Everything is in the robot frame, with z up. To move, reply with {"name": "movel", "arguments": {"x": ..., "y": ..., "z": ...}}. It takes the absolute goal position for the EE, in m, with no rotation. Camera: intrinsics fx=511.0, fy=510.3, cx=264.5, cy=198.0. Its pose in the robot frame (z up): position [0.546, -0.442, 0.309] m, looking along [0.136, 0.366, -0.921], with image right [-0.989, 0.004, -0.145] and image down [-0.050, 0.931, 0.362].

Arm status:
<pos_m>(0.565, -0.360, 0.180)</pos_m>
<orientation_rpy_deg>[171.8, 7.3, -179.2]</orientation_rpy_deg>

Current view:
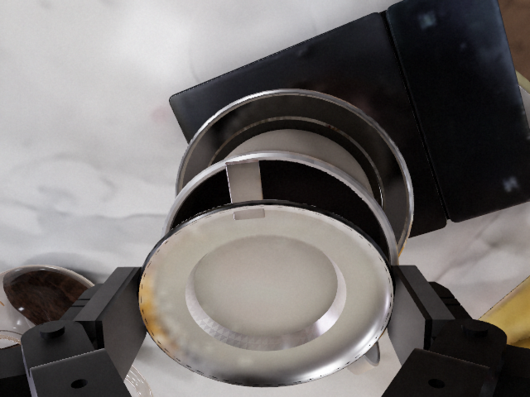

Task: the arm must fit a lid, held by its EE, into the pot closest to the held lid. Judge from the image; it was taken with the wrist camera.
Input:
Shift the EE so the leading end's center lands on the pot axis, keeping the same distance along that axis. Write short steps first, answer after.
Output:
Now at (0.565, -0.360, 0.180)
Move by (-0.002, -0.001, 0.000)
x: 0.565 - 0.002 = 0.563
y: -0.360 - 0.001 = -0.361
z: 0.180 + 0.000 = 0.180
Answer: {"name": "movel", "arguments": {"x": 0.563, "y": -0.361, "z": 0.180}}
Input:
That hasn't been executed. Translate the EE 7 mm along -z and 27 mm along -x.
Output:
{"name": "movel", "arguments": {"x": 0.538, "y": -0.360, "z": 0.173}}
